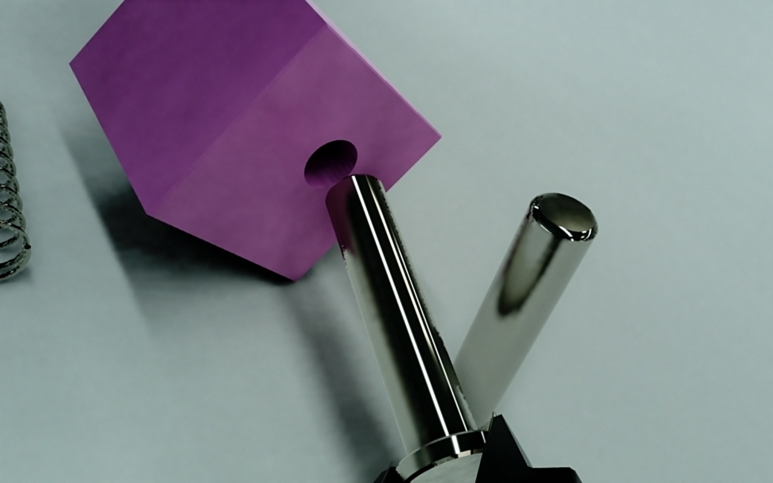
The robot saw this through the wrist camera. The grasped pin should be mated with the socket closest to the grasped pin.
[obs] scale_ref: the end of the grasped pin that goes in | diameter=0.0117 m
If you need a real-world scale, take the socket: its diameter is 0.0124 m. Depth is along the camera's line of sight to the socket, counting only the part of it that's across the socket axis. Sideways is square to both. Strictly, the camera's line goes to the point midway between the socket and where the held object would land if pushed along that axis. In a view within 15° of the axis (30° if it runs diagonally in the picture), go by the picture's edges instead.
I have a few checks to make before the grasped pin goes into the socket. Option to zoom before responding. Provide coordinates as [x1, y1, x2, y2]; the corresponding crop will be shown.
[170, 70, 560, 460]
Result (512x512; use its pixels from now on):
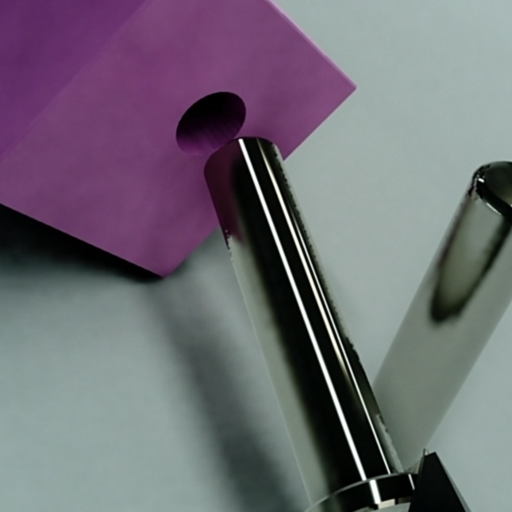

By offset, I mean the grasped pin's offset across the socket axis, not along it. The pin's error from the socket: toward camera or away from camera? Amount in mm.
Toward camera, 2.4 mm.

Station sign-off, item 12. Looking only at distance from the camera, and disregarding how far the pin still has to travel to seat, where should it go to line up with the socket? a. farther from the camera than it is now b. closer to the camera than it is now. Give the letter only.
a

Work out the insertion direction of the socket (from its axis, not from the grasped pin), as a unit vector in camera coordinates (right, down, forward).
[-0.51, -0.65, 0.56]

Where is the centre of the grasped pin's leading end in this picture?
(240, 159)

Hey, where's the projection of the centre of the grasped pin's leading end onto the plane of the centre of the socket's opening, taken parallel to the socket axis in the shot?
(205, 115)

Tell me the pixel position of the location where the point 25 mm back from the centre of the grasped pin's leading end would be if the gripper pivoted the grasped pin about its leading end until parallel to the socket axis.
(329, 273)

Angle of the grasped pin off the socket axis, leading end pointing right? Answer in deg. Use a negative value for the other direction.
14

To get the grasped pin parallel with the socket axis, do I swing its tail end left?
no

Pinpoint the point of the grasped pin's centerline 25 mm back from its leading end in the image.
(289, 296)

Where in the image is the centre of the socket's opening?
(211, 124)

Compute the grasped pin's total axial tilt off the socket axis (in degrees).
14
